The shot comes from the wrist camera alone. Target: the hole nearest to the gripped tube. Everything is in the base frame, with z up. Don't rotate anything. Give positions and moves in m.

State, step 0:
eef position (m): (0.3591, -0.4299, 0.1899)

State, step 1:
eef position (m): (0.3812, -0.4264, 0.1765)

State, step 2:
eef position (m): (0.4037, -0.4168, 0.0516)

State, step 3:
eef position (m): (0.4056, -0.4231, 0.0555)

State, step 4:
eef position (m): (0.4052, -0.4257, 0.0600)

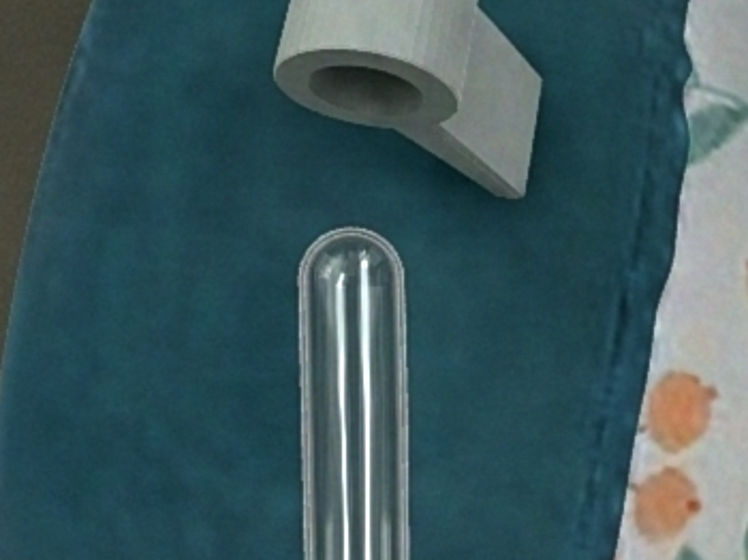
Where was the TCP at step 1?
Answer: (0.3812, -0.4264, 0.1765)
